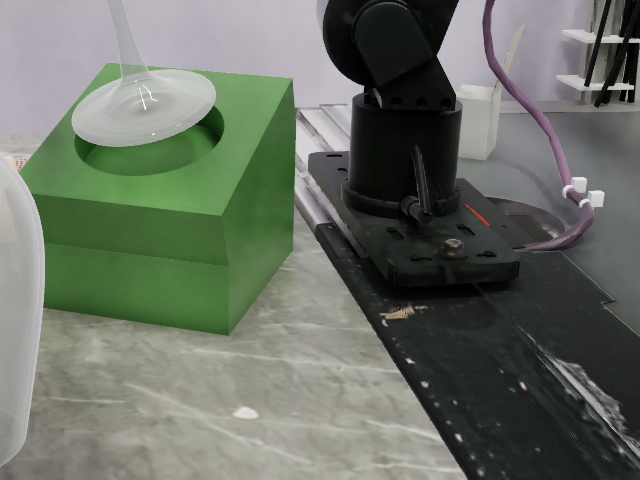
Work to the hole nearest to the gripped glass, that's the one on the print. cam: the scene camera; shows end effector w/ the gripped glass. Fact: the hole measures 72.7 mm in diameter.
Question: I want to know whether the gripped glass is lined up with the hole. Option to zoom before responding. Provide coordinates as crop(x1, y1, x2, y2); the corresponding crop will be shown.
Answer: crop(0, 0, 310, 310)
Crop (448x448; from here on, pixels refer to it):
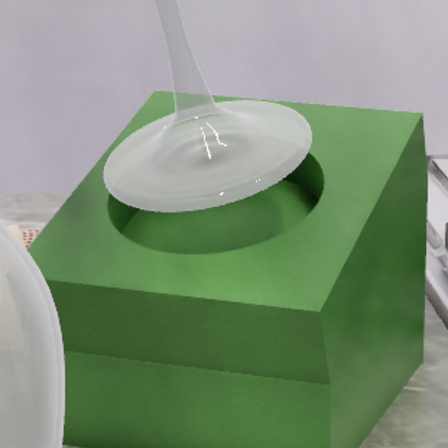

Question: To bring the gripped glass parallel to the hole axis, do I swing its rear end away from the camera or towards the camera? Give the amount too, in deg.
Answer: 5° towards

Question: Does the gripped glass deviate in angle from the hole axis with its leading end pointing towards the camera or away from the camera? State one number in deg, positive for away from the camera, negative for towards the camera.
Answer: -5

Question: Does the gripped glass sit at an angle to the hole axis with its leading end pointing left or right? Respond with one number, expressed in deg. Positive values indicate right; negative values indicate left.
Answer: 4
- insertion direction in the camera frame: [0.05, 0.77, 0.64]

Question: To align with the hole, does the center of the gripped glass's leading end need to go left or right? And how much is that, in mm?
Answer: 0.2 mm right
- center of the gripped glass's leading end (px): (210, 159)
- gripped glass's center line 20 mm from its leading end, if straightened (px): (199, 107)
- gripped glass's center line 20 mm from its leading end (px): (194, 105)
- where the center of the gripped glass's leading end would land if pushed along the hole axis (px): (215, 189)
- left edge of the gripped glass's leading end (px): (106, 184)
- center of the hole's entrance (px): (216, 190)
